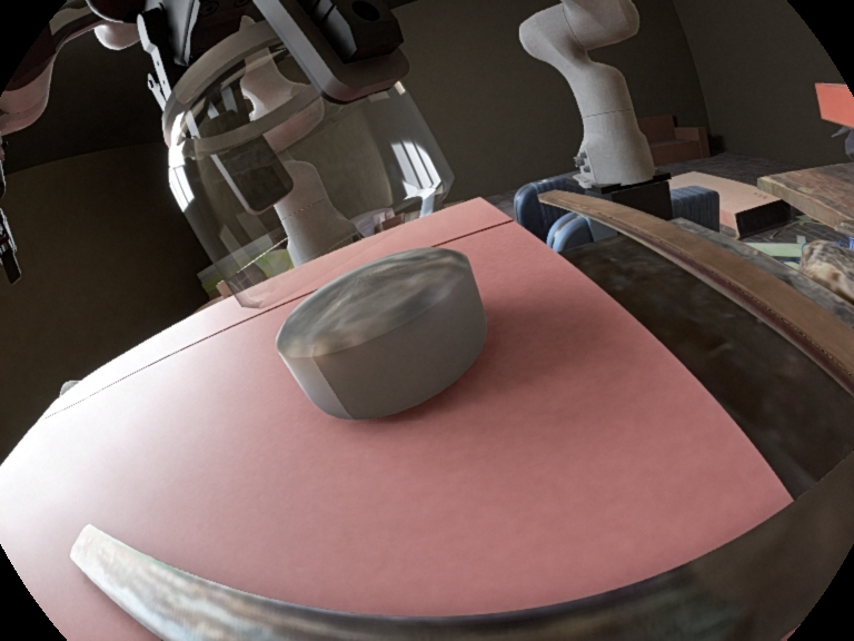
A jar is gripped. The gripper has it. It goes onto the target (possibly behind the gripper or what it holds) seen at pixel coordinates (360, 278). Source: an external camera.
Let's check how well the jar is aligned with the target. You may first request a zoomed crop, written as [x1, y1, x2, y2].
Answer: [170, 0, 570, 400]
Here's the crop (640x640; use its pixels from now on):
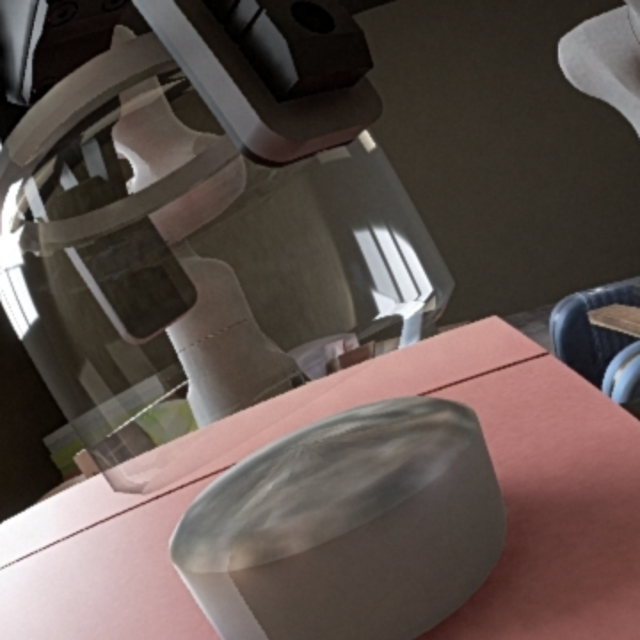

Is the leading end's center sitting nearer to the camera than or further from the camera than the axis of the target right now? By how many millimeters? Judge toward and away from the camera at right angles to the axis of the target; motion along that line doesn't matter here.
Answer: Nearer, 1.5 mm

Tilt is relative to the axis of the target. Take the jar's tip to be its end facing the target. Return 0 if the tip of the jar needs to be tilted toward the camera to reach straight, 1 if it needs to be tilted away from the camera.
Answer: 1

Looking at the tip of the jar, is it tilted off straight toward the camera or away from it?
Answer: Toward

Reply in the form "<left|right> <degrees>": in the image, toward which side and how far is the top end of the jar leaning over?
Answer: left 7

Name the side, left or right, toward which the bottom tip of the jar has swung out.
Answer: right

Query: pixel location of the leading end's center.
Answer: (287, 392)

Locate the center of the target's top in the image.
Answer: (304, 446)

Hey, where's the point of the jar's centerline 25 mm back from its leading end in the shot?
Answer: (223, 283)

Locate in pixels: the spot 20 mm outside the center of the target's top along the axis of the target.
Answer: (264, 357)

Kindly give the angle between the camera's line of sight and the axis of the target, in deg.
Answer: 76 deg

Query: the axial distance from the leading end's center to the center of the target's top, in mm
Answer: 11.9 mm

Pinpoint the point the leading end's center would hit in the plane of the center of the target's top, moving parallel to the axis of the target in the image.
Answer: (311, 445)
